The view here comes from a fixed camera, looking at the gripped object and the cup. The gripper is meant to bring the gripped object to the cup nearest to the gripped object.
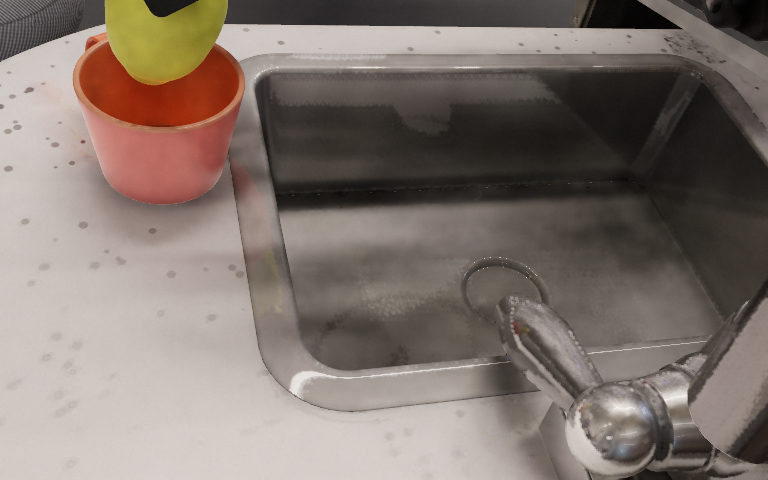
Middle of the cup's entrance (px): (160, 76)
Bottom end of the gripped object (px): (147, 75)
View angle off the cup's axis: 53°
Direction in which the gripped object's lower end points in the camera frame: [-0.36, 0.65, 0.67]
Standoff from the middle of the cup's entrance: 1 mm
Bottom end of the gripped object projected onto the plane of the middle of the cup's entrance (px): (147, 77)
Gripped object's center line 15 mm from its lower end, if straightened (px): (145, 39)

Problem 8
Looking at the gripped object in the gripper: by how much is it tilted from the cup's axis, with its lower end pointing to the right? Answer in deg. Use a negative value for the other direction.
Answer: -12

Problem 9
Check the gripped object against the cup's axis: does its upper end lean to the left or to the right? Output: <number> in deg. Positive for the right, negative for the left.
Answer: 12

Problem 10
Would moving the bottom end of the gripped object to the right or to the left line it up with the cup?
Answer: Right

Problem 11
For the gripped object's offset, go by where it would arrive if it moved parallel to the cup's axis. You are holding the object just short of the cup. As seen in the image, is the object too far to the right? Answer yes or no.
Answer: No

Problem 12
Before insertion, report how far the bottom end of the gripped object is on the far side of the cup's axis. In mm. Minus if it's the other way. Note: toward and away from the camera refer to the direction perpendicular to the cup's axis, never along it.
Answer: -1
